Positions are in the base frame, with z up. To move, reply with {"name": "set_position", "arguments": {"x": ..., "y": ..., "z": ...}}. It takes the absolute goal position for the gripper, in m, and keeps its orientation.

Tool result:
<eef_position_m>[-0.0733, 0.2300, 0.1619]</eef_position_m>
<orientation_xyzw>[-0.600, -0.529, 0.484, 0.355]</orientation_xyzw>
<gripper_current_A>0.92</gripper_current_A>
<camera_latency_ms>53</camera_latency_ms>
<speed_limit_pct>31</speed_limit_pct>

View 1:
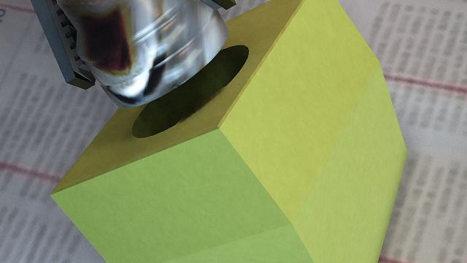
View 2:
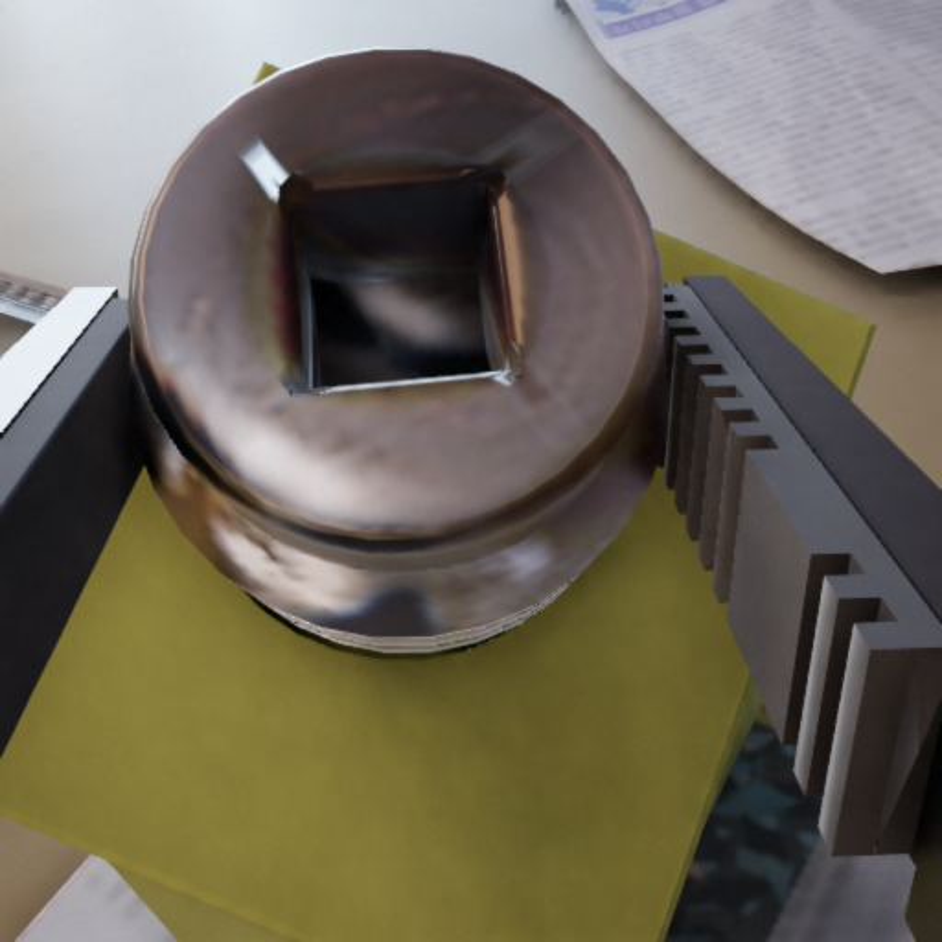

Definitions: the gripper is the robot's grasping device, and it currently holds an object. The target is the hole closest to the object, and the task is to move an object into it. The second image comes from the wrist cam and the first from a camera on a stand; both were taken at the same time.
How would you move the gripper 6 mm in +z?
{"name": "set_position", "arguments": {"x": -0.0733, "y": 0.2300, "z": 0.1679}}
